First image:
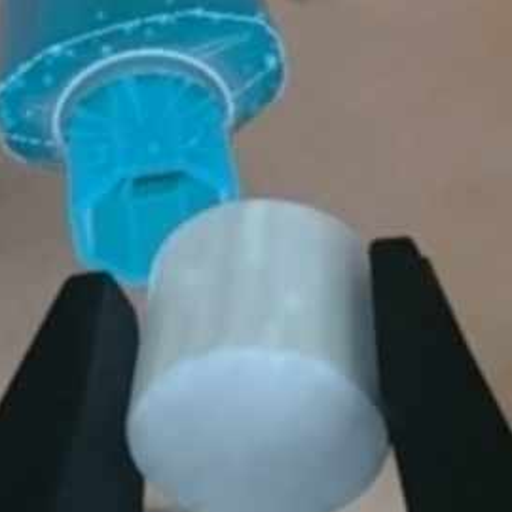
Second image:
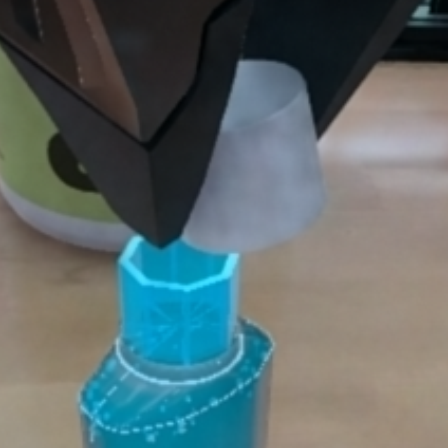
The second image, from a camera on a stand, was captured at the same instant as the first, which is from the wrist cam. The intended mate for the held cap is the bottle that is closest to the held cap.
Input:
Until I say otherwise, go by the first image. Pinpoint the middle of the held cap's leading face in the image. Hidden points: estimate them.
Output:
(267, 288)
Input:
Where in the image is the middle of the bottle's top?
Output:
(157, 224)
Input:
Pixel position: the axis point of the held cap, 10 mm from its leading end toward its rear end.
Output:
(262, 368)
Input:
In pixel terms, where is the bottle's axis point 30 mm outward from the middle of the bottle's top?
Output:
(192, 506)
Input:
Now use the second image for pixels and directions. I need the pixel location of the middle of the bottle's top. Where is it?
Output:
(179, 256)
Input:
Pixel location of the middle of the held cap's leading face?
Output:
(250, 208)
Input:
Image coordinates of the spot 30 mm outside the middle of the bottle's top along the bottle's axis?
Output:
(177, 59)
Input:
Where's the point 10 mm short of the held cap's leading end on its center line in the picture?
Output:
(236, 148)
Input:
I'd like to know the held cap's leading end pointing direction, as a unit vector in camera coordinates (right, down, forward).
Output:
[0.19, 0.77, 0.62]
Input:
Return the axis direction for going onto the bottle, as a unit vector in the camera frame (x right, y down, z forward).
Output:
[-0.05, 0.81, 0.59]
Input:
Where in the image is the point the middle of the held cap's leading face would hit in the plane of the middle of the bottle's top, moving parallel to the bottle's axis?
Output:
(248, 250)
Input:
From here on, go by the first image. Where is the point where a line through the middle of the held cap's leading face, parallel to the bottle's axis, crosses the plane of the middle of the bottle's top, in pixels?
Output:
(254, 235)
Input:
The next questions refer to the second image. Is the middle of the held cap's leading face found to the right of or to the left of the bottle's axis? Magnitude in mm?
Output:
10.3 mm right
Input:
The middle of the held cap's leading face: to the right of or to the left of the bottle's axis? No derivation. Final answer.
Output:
Right
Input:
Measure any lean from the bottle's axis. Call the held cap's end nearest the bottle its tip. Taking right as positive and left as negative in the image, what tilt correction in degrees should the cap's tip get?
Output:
-13.7°
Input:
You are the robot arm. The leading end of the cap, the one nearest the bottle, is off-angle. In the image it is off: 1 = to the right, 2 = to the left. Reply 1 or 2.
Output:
1
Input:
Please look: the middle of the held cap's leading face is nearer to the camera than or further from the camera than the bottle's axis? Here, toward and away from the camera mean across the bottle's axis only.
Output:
Further
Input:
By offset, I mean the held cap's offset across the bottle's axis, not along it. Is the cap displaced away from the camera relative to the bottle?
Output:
Yes
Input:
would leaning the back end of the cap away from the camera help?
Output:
yes
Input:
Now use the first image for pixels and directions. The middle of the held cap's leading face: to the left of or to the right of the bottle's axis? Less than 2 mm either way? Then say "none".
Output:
Right
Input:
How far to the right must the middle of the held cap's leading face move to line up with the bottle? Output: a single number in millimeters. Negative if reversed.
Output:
-9.6
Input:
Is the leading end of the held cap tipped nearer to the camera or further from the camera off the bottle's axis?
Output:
Further
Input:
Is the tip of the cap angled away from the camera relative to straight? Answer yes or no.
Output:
yes
